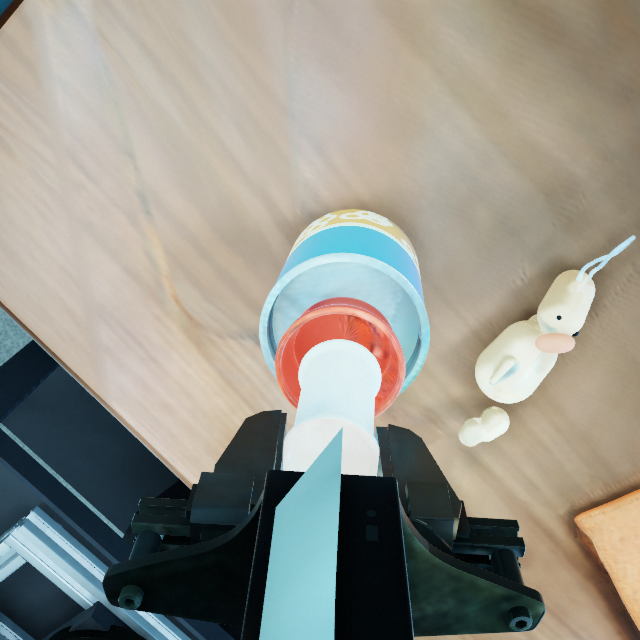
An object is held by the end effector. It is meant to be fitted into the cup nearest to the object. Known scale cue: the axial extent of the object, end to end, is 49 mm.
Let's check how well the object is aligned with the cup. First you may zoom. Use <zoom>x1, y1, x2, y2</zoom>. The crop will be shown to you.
<zoom>220, 270, 440, 490</zoom>
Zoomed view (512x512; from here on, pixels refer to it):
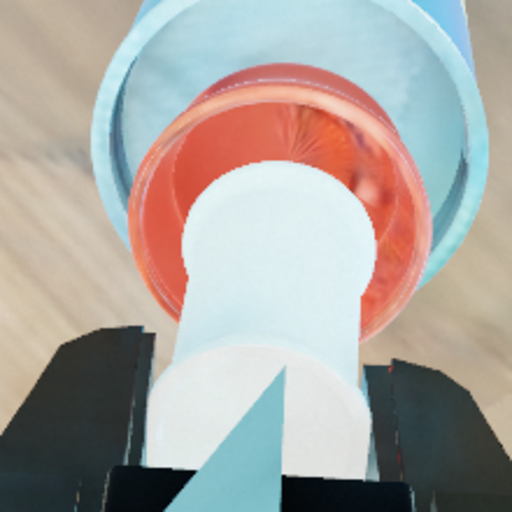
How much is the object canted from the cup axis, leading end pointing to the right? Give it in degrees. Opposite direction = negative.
-0.8
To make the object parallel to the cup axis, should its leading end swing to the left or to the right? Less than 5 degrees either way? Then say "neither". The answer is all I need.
neither
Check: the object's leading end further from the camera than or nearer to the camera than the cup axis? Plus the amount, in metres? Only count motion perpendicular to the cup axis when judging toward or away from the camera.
0.000 m
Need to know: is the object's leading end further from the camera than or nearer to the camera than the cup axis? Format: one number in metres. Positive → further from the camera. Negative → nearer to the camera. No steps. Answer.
0.000
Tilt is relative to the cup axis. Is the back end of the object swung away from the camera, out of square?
Yes
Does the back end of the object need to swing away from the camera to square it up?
No
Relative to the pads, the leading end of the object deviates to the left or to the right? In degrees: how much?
Right, 3.1 degrees
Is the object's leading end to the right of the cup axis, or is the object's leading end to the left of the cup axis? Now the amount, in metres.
0.000 m
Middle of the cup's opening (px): (278, 231)
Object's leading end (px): (279, 244)
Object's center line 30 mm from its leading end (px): (266, 356)
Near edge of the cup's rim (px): (296, 104)
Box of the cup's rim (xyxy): [140, 103, 417, 352]
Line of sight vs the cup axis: 26.1 degrees
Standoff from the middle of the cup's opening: 0.005 m
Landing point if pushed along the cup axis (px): (281, 231)
